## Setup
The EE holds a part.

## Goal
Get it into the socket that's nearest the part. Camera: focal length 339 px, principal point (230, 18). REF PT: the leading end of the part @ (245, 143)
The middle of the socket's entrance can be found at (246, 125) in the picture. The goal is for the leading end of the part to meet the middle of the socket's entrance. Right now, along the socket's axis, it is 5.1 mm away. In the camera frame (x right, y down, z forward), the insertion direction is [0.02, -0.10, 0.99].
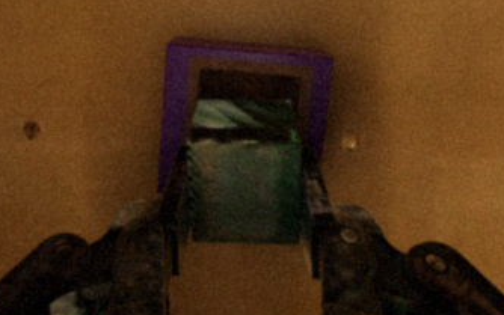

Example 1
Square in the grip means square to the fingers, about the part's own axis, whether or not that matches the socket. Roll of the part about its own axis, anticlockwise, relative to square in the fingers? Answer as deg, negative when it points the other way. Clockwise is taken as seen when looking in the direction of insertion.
0.6
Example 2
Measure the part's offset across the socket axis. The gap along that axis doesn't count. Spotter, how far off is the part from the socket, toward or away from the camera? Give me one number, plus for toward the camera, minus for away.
-5.6 mm
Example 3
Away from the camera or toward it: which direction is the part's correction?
Toward the camera.
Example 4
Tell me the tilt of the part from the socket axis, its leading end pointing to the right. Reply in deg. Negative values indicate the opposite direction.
1.8
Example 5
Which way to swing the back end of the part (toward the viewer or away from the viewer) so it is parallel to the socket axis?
Toward
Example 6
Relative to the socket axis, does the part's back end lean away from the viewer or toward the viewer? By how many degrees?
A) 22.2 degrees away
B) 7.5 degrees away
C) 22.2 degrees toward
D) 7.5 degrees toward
B
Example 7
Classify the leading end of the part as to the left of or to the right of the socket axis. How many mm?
Left, 0.7 mm
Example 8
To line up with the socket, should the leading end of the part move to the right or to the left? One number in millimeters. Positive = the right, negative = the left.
0.7
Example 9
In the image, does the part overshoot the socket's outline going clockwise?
No.
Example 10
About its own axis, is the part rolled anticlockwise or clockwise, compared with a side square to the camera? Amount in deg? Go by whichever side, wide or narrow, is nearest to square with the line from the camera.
Anticlockwise, 1.0 degrees
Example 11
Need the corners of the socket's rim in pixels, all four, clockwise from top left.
(199, 67), (303, 76), (291, 180), (191, 171)
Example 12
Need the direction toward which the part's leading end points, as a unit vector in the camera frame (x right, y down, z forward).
[0.05, -0.23, 0.97]
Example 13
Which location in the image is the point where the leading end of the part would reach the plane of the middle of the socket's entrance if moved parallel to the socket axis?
(245, 137)
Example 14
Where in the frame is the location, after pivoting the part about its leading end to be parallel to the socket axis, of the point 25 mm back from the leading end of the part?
(247, 177)
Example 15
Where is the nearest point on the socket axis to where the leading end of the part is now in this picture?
(246, 130)
